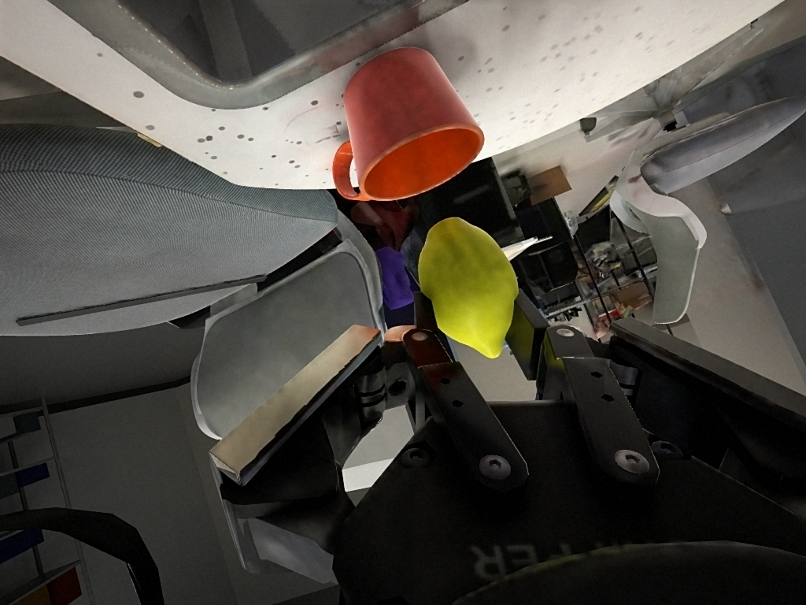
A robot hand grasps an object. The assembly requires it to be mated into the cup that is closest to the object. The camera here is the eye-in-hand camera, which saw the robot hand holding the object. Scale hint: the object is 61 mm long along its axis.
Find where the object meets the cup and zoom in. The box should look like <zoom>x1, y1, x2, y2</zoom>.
<zoom>190, 0, 620, 430</zoom>
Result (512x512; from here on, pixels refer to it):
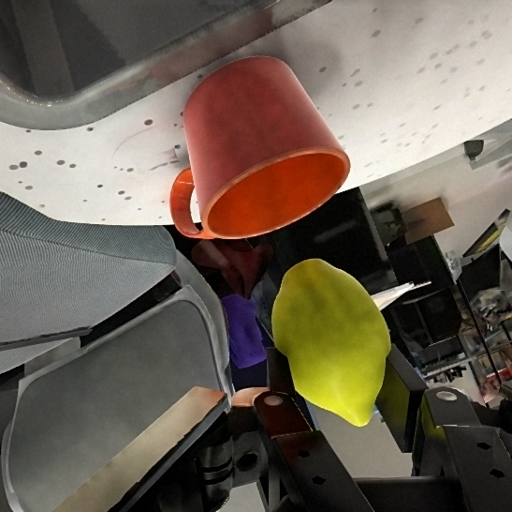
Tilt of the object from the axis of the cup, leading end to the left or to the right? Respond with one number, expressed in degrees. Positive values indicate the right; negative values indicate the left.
0.9
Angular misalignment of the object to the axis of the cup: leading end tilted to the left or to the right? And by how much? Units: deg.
right, 0.9°
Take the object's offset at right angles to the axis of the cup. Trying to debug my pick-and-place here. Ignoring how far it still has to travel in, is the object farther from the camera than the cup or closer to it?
Closer
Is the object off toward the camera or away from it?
toward
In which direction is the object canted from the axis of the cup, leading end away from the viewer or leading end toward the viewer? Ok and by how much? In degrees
toward, 4.0°
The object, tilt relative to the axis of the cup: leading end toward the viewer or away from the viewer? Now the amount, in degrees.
toward, 4.0°
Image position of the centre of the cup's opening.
[276, 200]
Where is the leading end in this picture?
[301, 262]
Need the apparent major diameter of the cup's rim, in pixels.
149 px
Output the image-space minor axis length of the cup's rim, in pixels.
60 px
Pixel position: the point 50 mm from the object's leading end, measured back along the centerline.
[351, 395]
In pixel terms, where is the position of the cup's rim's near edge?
[263, 168]
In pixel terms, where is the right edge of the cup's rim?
[345, 169]
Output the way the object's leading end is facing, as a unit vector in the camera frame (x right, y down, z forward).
[-0.34, -0.94, 0.04]
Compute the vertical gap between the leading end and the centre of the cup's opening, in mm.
26.3 mm
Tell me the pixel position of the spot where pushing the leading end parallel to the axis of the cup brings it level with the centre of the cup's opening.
[275, 196]
